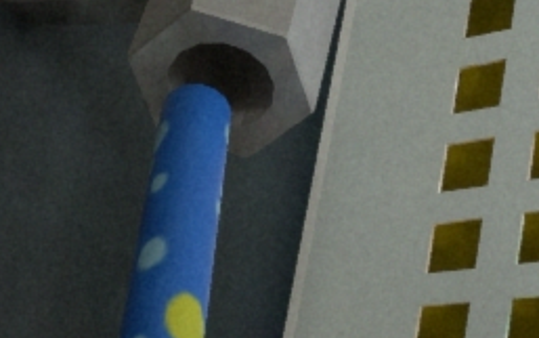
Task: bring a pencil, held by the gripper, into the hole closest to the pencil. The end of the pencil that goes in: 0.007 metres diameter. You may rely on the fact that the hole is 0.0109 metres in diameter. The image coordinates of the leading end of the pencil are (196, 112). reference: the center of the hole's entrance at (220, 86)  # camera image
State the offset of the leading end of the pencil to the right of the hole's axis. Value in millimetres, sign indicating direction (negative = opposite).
-1.5
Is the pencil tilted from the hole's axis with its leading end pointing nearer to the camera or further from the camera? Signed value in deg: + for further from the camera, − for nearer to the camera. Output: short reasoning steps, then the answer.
Leading end at (196, 112)
30 mm back along its center line: (167, 302)
If it were straight, that would be at (126, 331)
The difference has a component of 35.1 px nearer to the camera
At about 8.01 px/mm, that's 35.1 / 8.01 = 4.4 mm
Its back end leans asin(4.4 / 30) = 8° that way, so its leading end points further from the camera
Final answer: 8
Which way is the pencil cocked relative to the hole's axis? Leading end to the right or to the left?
left
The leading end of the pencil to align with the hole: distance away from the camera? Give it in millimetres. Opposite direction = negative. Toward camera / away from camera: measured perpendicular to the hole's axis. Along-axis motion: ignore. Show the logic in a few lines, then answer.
Leading end at (196, 112), hole at (220, 86)
Gap along the axis ≈ 2.7 mm
Pushed straight in, it lands at (201, 96)
Its miss has a component of 15.1 px further from the camera
Scale that way ≈ 7.65 px/mm
Offset = 15.1 / 7.65 = 2.0 mm
Final answer: -2.0
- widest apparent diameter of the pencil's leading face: 70 px
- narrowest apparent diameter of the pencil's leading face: 58 px
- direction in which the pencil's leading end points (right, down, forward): [-0.04, -0.53, 0.84]
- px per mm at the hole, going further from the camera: 7.7
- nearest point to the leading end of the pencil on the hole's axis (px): (215, 102)
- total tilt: 10°
